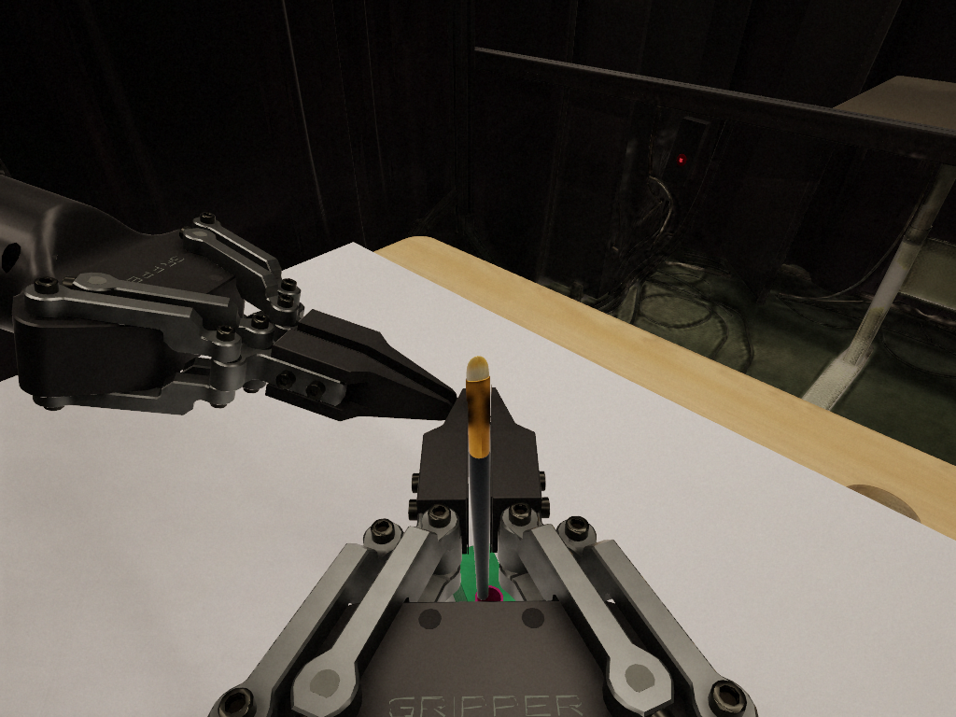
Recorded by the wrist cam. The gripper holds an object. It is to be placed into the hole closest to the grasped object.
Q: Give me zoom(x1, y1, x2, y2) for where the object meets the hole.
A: zoom(420, 540, 520, 640)
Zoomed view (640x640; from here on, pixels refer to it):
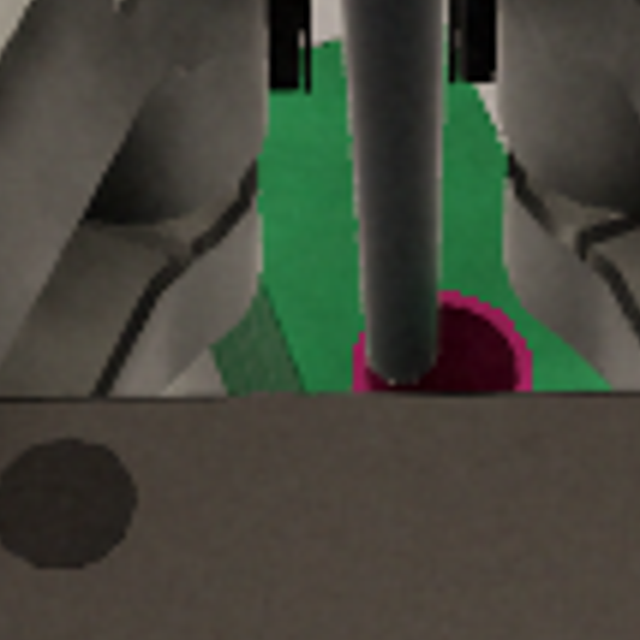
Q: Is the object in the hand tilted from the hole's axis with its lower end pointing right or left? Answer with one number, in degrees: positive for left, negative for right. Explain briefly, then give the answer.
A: Lower end at (401, 354)
30 mm back along its center line: (397, 150)
If it were straight, that would be at (402, 115)
The difference has a component of 5.1 px left
At about 14.55 px/mm, that's 5.1 / 14.55 = 0.4 mm
Its back end leans asin(0.4 / 30) = 1° that way, so its lower end points right
Answer: -1
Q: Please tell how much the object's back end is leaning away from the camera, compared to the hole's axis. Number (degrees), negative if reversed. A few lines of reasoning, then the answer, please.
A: If it were straight, the object would be seen about 31° from end-on
It's seen about 26° from end-on
Its back end leans 31 - 26 = 5° toward the camera, so its lower end points away from the camera
Answer: -5
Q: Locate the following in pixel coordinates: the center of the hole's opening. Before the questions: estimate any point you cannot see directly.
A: (441, 373)
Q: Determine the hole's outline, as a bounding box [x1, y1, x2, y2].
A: [365, 304, 518, 445]
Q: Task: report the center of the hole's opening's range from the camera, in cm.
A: 30.2 cm
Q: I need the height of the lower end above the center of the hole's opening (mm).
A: 5.9 mm
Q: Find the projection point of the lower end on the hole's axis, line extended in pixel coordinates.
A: (442, 330)
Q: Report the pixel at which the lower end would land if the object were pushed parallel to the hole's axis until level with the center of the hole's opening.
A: (401, 397)
